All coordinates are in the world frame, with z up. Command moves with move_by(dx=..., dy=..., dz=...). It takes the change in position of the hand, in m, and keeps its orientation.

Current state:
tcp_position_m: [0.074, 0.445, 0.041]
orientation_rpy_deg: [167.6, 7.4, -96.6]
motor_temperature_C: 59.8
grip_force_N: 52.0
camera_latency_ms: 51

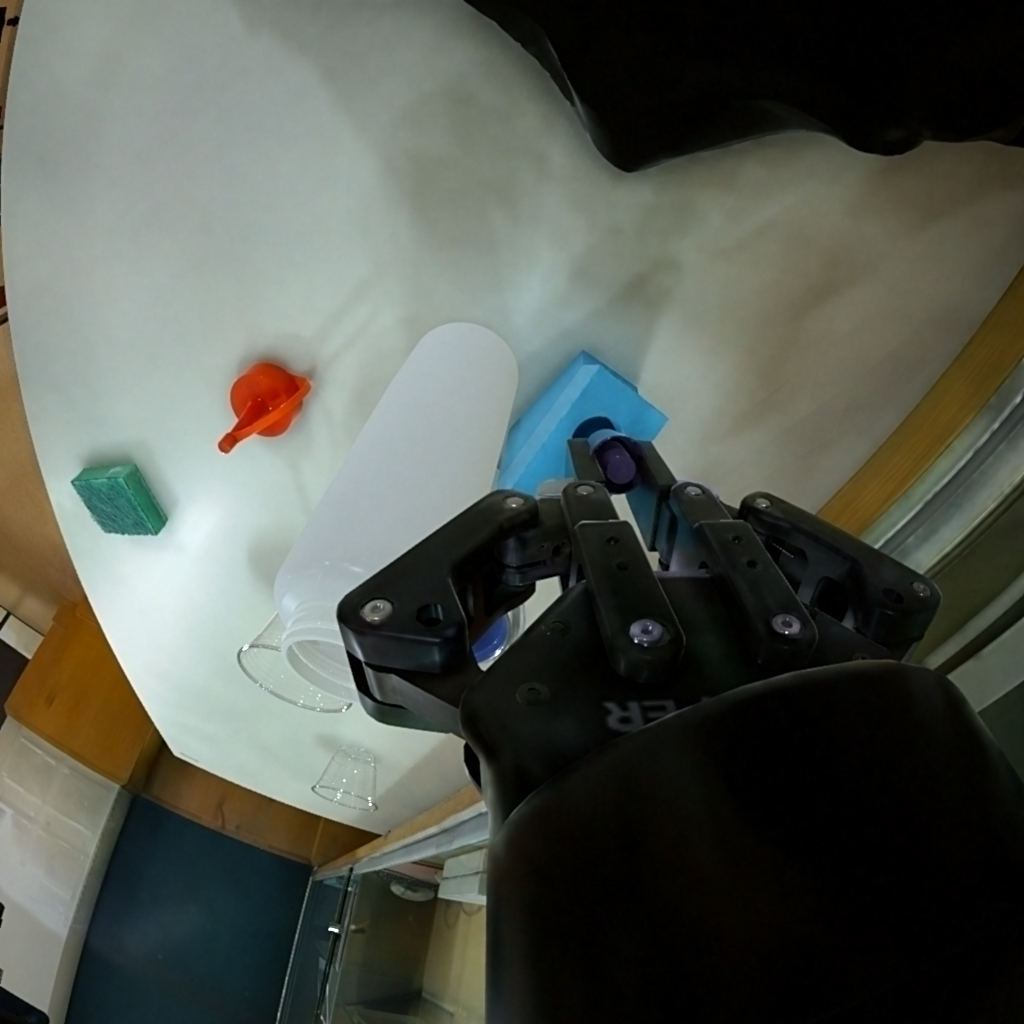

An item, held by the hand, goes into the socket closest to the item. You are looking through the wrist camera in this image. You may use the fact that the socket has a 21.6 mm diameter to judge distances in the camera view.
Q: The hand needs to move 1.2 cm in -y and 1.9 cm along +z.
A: move_by(dx=0.000, dy=-0.012, dz=0.019)
